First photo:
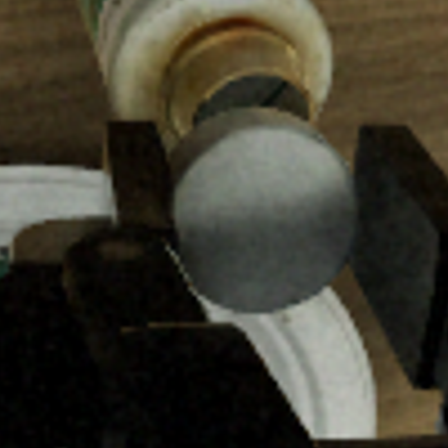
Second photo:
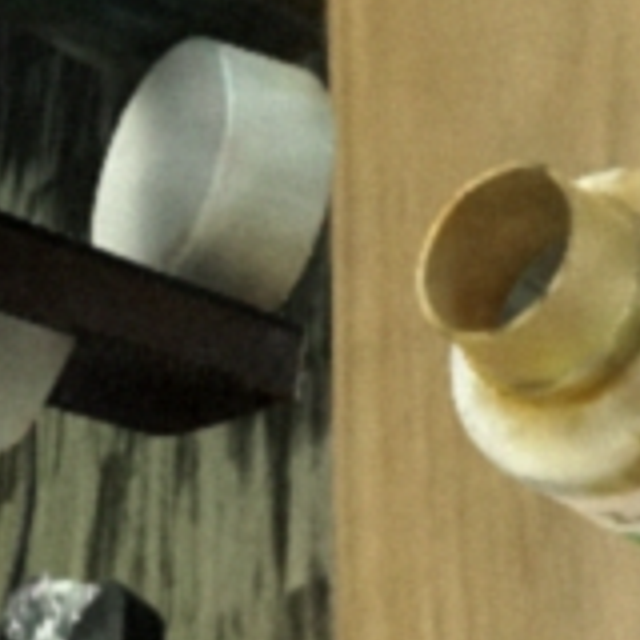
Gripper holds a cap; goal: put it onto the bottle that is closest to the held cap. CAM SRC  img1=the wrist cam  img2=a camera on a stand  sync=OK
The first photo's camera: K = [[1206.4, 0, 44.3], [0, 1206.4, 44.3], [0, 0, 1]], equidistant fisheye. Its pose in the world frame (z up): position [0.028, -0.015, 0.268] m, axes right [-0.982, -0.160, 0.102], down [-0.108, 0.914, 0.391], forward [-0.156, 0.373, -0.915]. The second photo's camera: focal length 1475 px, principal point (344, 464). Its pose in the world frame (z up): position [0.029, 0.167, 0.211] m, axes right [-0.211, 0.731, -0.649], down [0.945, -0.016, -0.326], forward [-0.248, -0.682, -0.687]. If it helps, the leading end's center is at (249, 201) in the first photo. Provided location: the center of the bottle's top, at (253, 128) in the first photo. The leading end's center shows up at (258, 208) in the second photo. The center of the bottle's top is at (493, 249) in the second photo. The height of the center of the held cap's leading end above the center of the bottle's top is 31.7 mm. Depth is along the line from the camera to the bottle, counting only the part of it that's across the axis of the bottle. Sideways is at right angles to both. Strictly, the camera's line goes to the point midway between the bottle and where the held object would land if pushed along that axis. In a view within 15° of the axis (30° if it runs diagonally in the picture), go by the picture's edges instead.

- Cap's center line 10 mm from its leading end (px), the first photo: (264, 221)
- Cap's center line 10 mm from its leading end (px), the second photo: (167, 176)
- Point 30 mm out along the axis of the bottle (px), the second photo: (317, 120)
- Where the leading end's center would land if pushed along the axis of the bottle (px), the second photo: (452, 334)
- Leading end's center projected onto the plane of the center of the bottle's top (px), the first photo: (201, 104)
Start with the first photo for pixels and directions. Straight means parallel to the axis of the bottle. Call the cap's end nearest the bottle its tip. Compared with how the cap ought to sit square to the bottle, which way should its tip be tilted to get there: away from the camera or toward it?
Toward it
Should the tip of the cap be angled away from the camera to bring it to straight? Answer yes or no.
no
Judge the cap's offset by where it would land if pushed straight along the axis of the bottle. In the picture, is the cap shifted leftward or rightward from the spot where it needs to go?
It's shifted leftward.
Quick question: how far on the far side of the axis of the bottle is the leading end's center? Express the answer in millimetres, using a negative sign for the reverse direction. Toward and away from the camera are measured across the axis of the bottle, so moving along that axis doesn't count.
-8.8
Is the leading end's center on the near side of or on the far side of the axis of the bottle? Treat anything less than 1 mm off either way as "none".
Near side
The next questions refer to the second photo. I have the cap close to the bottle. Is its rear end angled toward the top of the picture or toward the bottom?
Bottom
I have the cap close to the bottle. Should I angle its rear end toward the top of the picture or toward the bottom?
Top
